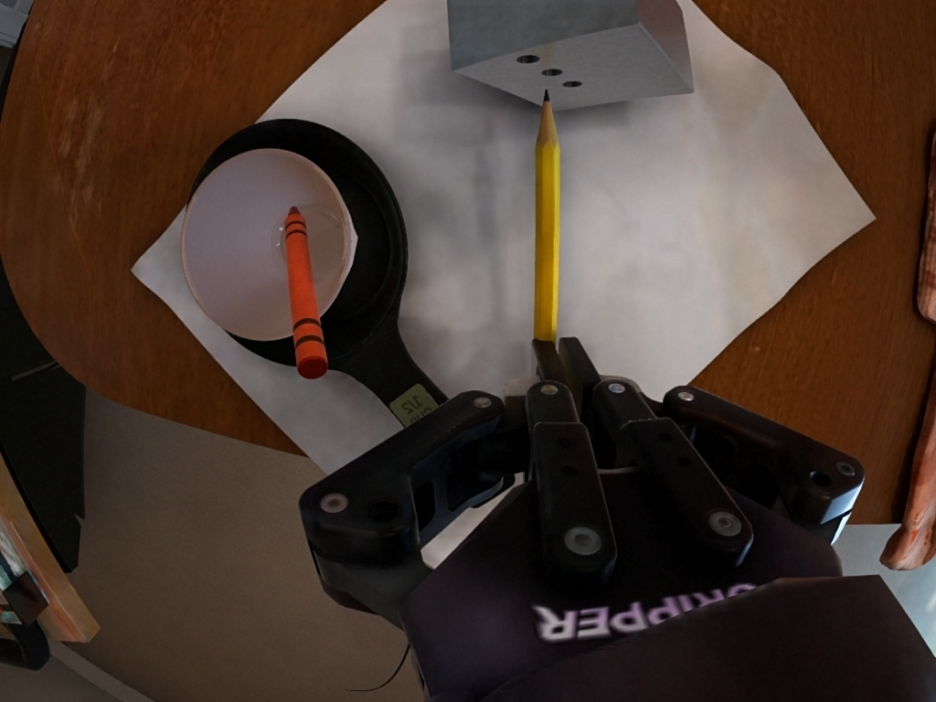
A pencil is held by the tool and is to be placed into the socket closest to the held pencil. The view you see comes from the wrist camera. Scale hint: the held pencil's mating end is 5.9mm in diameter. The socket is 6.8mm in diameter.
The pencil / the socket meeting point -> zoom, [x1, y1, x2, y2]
[490, 60, 630, 200]
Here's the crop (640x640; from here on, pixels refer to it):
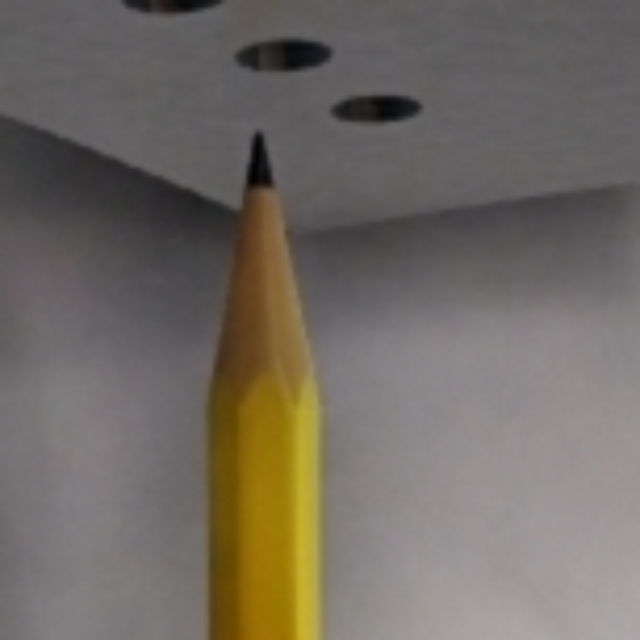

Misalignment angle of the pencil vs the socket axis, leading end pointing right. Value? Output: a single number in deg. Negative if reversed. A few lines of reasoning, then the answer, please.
Leading end at (258, 130)
30 mm back along its center line: (263, 545)
If it were straight, that would be at (289, 542)
The difference has a component of 27.2 px left
At about 14.42 px/mm, that's 27.2 / 14.42 = 1.9 mm
Its back end leans asin(1.9 / 30) = 4° that way, so its leading end points right
=> 4

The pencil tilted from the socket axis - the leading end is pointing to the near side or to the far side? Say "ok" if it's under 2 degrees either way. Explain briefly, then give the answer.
If it were straight, the pencil would be seen about 72° from end-on
It's seen about 79° from end-on
Its back end leans 79 - 72 = 7° to the far side, so its leading end points to the near side
=> near side

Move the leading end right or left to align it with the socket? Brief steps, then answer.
Leading end at (258, 130), socket at (283, 56)
Gap along the axis ≈ 4.6 mm
Pushed straight in, it lands at (253, 70)
Its miss has a component of 32.1 px left
Scale that way ≈ 14.46 px/mm
Offset = 32.1 / 14.46 = 2.2 mm
=> right

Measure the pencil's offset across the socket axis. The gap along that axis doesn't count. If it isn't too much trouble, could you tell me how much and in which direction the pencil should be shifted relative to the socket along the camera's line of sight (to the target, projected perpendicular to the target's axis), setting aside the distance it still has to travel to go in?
2.8 mm toward the camera

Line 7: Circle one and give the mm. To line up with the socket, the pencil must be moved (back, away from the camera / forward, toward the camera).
Forward, toward the camera, 2.8 mm

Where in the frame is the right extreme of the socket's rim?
(333, 53)

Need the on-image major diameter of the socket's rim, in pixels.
99 px

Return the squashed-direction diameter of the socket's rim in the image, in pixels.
32 px

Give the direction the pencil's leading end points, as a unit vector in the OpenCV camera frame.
[-0.02, -0.94, -0.35]

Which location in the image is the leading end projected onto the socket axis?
(289, 116)
